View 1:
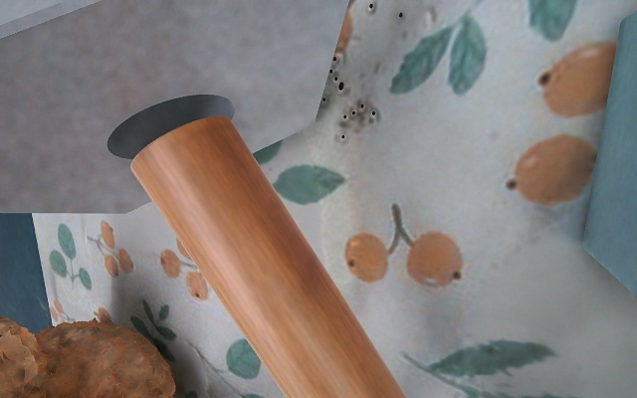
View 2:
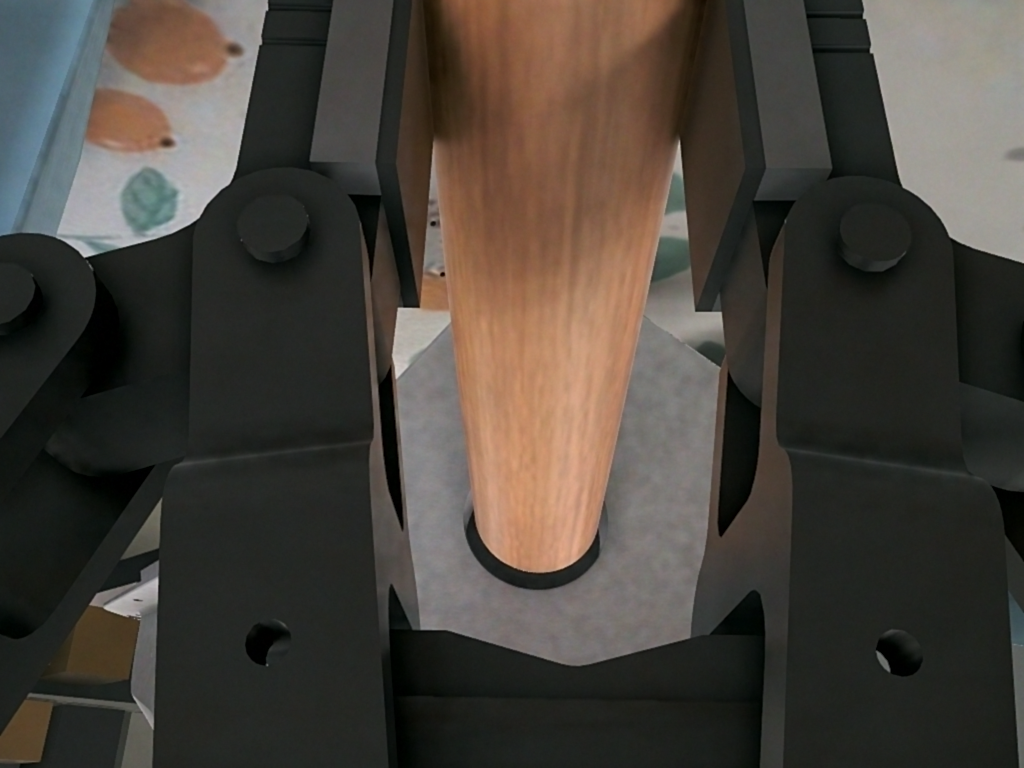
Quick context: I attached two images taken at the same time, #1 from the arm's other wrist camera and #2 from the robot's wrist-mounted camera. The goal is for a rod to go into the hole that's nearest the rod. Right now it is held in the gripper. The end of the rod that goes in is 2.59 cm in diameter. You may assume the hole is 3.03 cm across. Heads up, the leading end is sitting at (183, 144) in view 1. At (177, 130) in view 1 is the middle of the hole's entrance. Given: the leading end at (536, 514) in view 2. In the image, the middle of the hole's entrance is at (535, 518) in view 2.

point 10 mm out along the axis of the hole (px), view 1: (195, 166)
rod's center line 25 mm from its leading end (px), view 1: (239, 228)
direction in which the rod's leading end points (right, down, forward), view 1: [-0.52, -0.85, -0.09]
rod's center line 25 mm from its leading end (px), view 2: (539, 458)
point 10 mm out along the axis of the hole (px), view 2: (537, 504)
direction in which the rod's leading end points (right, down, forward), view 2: [0.00, 0.53, 0.85]
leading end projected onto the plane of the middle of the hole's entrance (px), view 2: (536, 519)
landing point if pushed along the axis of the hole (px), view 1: (176, 130)
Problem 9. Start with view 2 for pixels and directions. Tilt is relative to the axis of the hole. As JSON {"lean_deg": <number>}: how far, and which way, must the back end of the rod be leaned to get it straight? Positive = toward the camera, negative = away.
{"lean_deg": 7}
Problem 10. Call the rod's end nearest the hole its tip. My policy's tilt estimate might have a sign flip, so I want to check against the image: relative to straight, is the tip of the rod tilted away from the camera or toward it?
The tip is tilted toward the camera.
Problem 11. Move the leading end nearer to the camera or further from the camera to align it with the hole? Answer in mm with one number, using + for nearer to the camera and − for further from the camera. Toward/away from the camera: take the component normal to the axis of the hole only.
-0.2
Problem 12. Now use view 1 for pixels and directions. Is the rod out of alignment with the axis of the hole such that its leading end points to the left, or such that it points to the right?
left
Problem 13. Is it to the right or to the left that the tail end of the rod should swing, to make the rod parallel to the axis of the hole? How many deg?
6 deg left
